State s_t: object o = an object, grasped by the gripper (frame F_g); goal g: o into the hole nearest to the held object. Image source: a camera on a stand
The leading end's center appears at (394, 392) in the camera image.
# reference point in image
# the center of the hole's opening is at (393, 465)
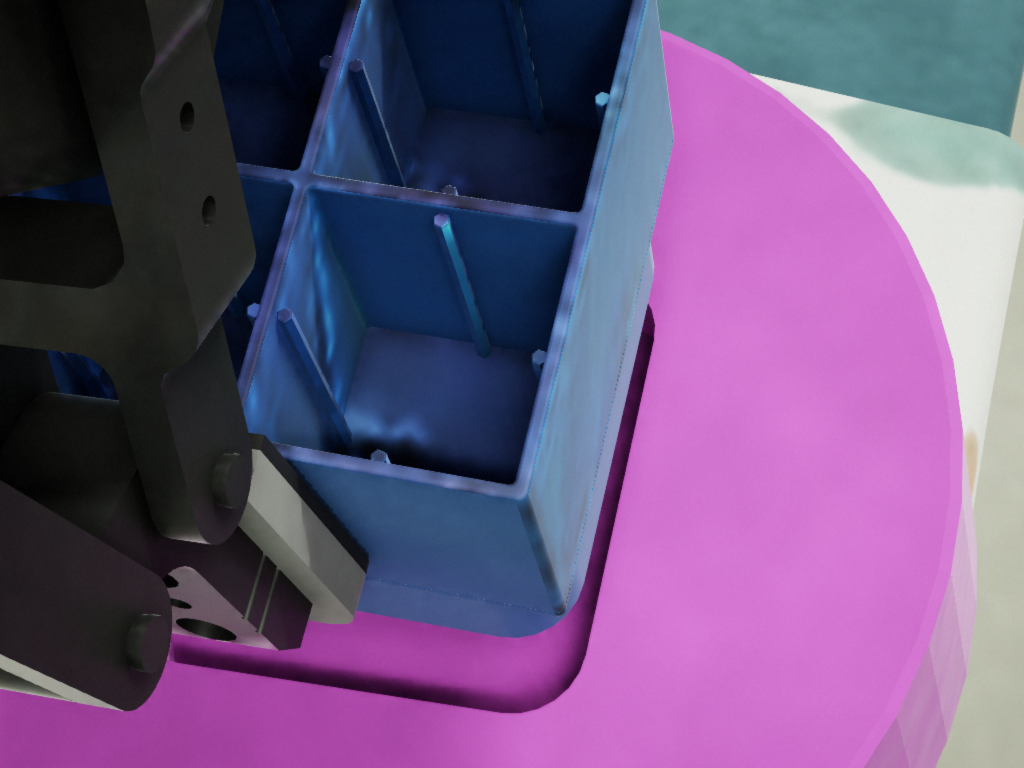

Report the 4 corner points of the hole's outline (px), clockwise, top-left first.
(239, 239), (666, 280), (571, 723), (115, 653)
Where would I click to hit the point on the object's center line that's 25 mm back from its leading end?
(356, 304)
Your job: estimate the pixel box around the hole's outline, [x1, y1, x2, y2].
[115, 239, 666, 723]
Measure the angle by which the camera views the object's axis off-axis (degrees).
26
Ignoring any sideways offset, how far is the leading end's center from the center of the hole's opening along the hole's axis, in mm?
8.2 mm
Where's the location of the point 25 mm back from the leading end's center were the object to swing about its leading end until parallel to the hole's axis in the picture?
(336, 301)
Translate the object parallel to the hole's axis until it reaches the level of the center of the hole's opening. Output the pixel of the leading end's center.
(410, 419)
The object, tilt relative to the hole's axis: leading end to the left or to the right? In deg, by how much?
5° left
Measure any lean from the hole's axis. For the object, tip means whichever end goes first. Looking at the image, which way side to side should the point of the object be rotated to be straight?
Right
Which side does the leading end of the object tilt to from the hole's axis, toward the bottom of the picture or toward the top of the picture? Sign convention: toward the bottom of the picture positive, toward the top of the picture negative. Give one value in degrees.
-1
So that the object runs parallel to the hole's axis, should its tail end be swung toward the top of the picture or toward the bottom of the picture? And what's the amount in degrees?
1° up
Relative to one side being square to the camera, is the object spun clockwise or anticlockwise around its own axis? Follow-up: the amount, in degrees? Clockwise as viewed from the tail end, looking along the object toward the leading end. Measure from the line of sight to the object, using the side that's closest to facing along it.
35° clockwise
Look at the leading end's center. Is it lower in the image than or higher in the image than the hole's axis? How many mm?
6.2 mm higher
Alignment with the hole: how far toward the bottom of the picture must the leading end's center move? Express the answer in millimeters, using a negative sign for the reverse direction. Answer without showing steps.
6.2
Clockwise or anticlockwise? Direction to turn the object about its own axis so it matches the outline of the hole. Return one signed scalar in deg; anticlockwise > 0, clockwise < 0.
1
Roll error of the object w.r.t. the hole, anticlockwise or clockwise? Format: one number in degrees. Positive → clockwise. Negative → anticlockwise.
1
